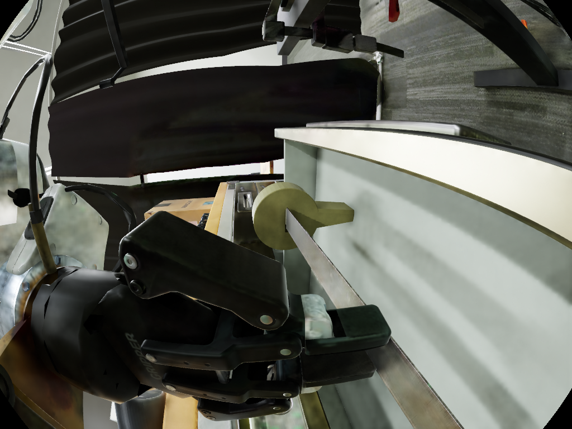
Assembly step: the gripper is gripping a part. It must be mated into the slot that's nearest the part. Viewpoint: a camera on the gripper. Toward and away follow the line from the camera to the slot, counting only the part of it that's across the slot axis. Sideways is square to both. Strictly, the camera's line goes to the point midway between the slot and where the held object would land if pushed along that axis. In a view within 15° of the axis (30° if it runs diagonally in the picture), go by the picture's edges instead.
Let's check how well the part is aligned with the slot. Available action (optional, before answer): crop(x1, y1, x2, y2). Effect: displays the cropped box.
crop(250, 180, 350, 280)
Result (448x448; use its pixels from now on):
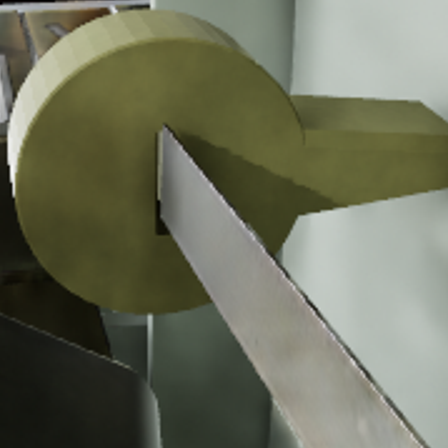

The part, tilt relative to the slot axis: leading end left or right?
Left

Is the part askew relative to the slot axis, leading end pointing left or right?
Left

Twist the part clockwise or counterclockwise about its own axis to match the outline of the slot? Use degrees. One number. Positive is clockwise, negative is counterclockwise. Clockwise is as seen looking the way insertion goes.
-2

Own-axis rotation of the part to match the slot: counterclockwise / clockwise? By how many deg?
Counterclockwise, 2°

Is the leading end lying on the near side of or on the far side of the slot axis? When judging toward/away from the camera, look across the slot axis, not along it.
Near side

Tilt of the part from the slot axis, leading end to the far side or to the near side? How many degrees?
Far side, 1°

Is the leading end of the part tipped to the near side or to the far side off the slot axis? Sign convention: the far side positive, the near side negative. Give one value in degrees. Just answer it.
+1
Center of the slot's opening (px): (165, 184)
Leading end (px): (163, 170)
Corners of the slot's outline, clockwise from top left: (156, 131), (175, 130), (174, 234), (156, 235)
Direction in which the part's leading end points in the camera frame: [-0.23, -0.32, 0.92]
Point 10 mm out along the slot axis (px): (173, 198)
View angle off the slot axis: 25°
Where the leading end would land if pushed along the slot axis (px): (161, 166)
